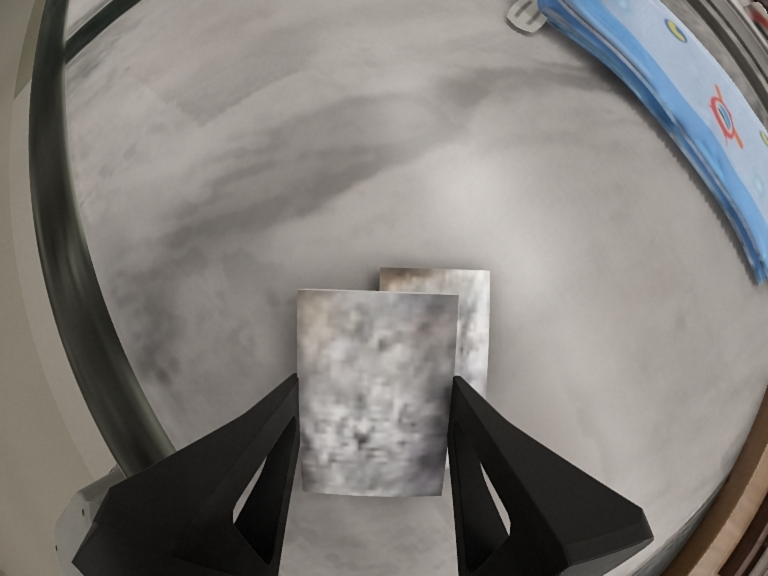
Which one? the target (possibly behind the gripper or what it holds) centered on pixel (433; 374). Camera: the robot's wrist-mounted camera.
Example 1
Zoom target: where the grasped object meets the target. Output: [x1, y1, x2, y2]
[160, 150, 580, 570]
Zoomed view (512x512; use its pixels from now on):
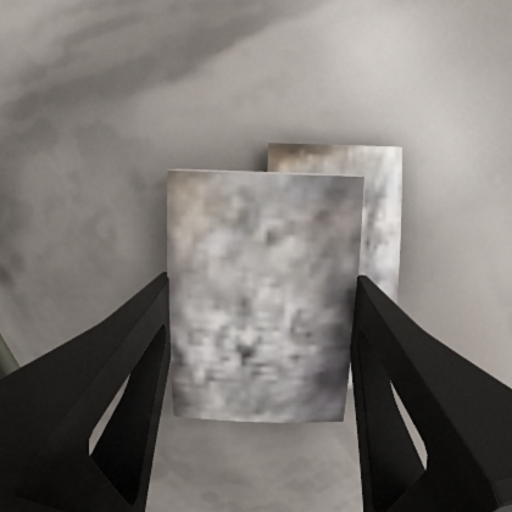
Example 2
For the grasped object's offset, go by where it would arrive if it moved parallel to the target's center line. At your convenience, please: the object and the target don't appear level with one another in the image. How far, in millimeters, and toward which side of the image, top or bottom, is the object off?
Toward the bottom, 5.2 mm
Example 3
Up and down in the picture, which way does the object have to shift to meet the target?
Up
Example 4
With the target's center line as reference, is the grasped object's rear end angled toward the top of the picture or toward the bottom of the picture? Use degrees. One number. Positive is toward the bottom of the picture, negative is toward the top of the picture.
5
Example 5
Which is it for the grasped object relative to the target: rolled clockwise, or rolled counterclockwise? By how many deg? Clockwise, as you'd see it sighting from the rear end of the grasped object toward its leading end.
0°
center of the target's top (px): (333, 273)
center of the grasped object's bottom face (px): (262, 296)
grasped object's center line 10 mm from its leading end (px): (261, 308)
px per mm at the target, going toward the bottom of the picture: 3.1
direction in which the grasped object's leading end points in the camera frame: [-0.01, -0.03, 1.00]
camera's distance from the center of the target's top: 13.1 cm
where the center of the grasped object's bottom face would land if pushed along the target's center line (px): (262, 290)
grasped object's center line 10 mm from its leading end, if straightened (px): (261, 305)
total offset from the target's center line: 0.0225 m
